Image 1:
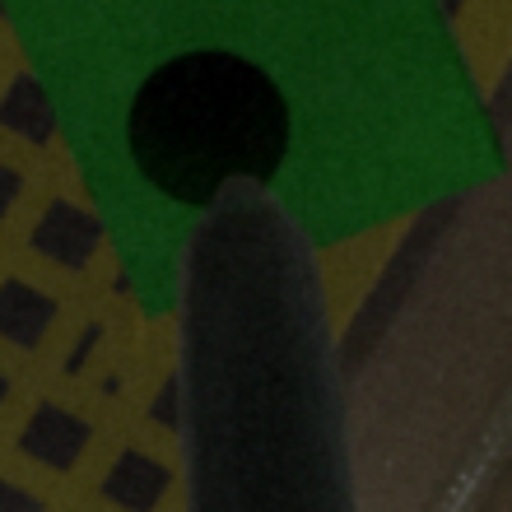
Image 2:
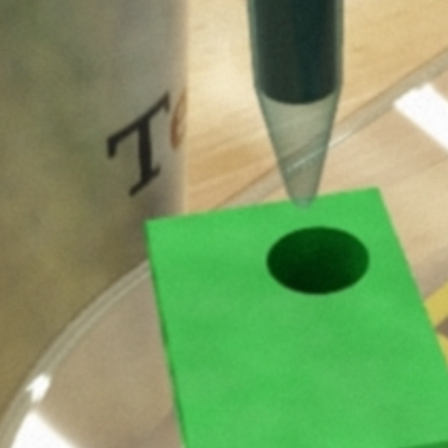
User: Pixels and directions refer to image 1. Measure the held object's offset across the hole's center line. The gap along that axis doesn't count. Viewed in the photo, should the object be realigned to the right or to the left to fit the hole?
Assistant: Left

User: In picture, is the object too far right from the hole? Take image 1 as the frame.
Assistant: Yes

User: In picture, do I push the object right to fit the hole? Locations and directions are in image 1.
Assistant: No

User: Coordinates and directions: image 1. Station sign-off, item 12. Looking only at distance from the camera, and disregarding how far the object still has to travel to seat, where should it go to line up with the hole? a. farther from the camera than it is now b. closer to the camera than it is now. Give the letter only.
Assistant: b
